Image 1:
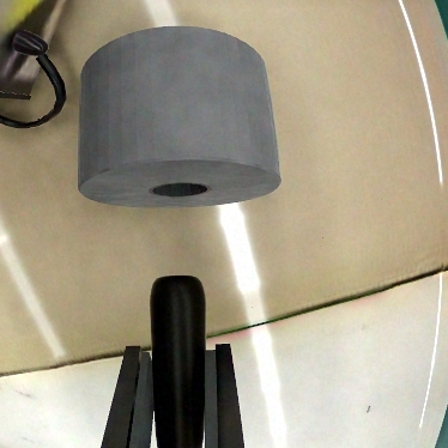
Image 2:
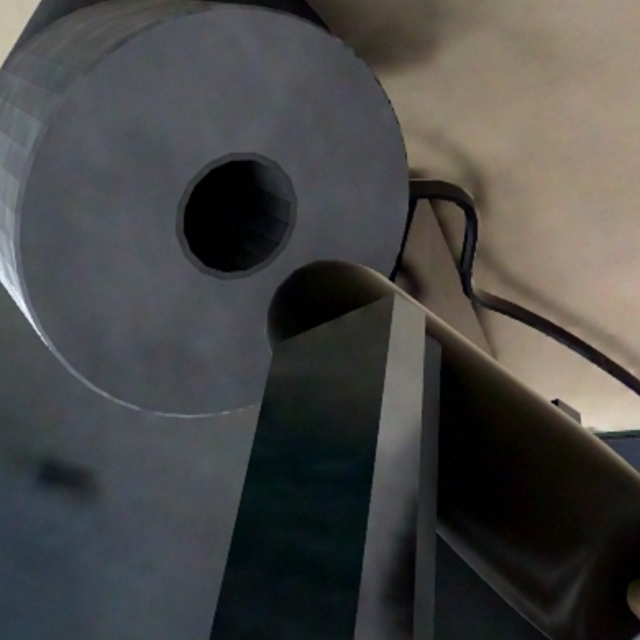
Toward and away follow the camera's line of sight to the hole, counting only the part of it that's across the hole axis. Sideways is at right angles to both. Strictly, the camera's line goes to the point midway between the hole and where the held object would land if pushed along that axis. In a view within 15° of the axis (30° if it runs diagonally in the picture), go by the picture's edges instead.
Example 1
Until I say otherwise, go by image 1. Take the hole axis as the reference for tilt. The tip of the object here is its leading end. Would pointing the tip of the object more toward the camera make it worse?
No
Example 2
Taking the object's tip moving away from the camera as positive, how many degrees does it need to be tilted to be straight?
-5°
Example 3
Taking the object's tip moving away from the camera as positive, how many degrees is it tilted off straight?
5°
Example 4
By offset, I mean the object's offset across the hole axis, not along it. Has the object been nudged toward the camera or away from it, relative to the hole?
Toward it
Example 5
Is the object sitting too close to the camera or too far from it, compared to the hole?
Too close
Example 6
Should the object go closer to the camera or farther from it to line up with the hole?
Farther
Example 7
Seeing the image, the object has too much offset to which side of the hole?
The left
